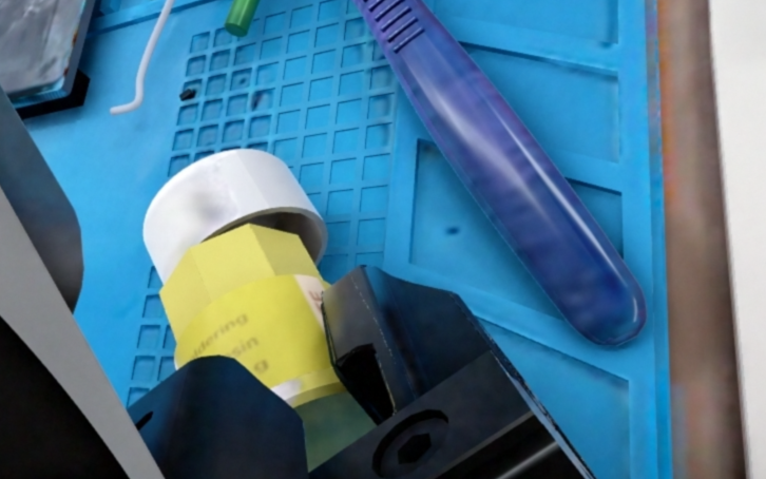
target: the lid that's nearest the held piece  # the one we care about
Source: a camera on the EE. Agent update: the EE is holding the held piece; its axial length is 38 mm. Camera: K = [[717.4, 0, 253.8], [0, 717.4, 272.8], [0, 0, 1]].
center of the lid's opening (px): (251, 268)
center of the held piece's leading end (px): (235, 281)
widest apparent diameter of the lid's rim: 159 px
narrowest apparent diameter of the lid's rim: 85 px
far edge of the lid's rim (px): (269, 303)
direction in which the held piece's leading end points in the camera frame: [-0.34, -0.71, 0.62]
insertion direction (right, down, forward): [-0.41, -0.74, 0.53]
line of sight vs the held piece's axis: 52 degrees
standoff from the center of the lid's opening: 3 mm
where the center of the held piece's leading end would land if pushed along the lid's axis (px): (229, 271)
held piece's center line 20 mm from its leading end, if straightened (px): (279, 364)
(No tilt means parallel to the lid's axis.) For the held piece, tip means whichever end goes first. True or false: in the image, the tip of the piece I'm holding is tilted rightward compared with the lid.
True
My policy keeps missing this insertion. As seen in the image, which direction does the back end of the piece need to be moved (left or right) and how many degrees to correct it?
Right, 3 degrees
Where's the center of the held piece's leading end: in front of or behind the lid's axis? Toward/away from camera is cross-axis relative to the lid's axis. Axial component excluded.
in front
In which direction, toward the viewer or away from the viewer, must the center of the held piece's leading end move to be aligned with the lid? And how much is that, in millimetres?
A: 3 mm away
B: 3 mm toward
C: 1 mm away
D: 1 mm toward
A
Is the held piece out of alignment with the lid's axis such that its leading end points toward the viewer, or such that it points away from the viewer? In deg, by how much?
away, 6 degrees
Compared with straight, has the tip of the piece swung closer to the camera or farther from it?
farther
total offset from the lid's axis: 5 mm
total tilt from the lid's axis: 7 degrees
